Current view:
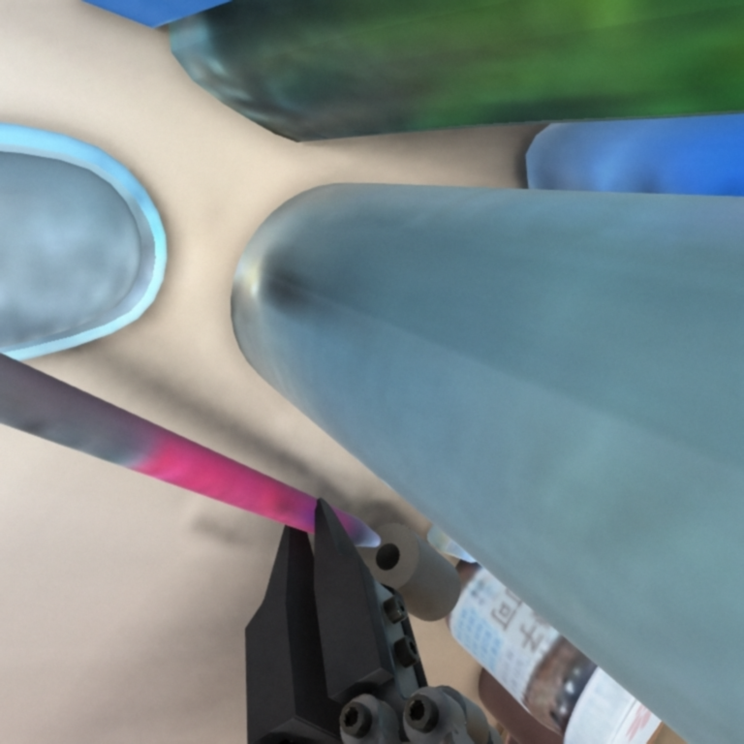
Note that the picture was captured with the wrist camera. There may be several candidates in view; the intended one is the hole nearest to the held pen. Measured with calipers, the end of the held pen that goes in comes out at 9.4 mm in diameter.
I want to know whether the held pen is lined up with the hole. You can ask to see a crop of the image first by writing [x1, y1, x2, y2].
[310, 480, 420, 590]
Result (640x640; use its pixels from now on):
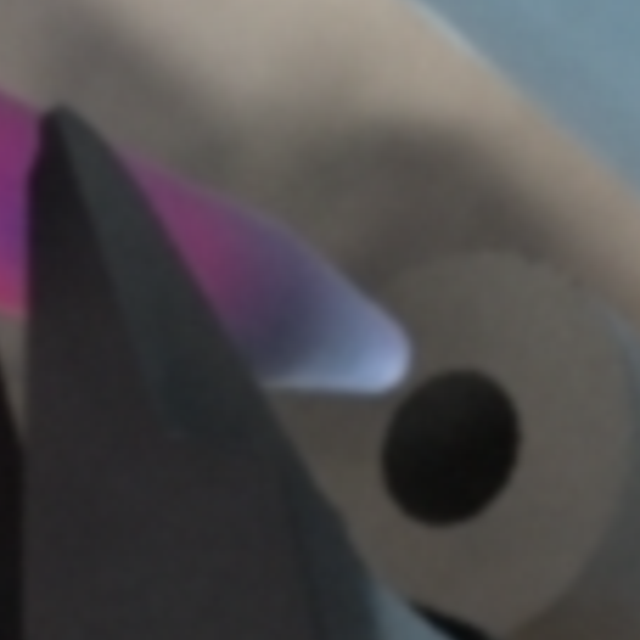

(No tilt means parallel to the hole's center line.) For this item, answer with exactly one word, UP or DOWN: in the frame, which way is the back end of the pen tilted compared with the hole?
DOWN

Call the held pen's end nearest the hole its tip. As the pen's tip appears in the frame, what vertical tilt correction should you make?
Tip tilted down

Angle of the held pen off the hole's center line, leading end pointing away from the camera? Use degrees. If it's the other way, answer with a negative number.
10

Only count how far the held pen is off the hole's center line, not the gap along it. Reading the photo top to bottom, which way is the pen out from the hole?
Toward the top

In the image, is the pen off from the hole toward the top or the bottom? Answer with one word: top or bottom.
top

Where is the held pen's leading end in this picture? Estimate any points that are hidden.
[378, 355]

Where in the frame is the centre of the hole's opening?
[450, 447]

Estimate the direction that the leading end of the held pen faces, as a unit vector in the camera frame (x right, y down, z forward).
[0.42, 0.42, 0.80]

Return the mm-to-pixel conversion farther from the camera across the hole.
13.1

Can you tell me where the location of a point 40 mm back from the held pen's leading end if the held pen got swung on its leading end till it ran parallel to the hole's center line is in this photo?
[19, 91]

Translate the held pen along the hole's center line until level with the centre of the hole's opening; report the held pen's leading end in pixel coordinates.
[465, 419]

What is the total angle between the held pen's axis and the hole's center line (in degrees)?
12 degrees
